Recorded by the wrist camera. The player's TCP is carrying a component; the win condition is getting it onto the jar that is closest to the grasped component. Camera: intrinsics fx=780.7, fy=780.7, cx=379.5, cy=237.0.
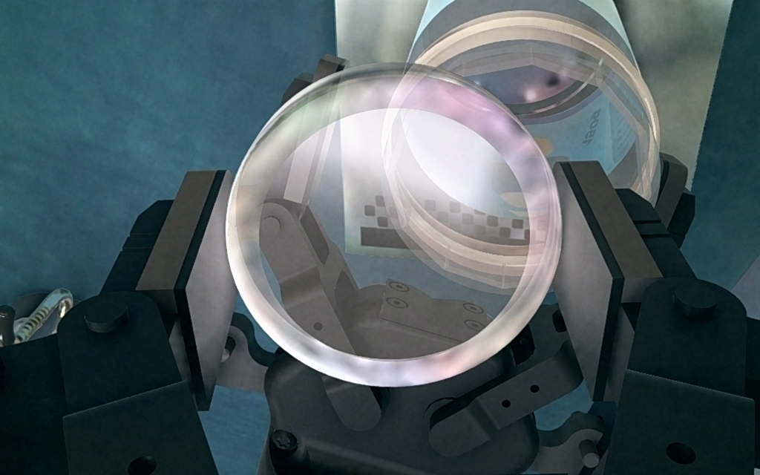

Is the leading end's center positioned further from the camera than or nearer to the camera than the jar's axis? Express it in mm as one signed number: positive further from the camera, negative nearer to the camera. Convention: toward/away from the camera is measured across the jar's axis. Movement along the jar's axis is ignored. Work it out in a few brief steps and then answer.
Leading end at (393, 221), jar at (516, 180)
Gap along the axis ≈ 15.0 mm
Pushed straight on, it lands at (403, 180)
Its miss has a component of 13.4 px further from the camera
Scale that way ≈ 4.62 px/mm
Offset = 13.4 / 4.62 = 2.9 mm
Final answer: 2.9
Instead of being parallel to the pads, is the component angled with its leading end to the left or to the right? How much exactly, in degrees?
0°
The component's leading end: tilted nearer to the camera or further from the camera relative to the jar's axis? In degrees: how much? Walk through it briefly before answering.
If it were straight, the component would be seen about 32° from end-on
It's seen about 20° from end-on
Its tail end leans 32 - 20 = 12° nearer to the camera, so its leading end points further from the camera
Final answer: 12° further
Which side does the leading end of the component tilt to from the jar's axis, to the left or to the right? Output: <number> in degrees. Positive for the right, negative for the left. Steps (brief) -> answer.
Leading end at (393, 221)
10 mm back along its center line: (395, 241)
If it were straight, that would be at (385, 252)
The difference has a component of 8.7 px to the right
At about 6.03 px/mm, that's 8.7 / 6.03 = 1.4 mm
Its tail end leans asin(1.4 / 10) = 8° that way, so its leading end points to the left
Final answer: -8
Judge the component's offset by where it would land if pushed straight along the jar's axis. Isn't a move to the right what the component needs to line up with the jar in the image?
Yes
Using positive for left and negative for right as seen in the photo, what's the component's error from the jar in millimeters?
+21.2 mm
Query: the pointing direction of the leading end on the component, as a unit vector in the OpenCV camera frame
[-0.02, -0.35, 0.94]
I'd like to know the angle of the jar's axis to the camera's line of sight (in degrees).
28
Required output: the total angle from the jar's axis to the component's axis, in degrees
15
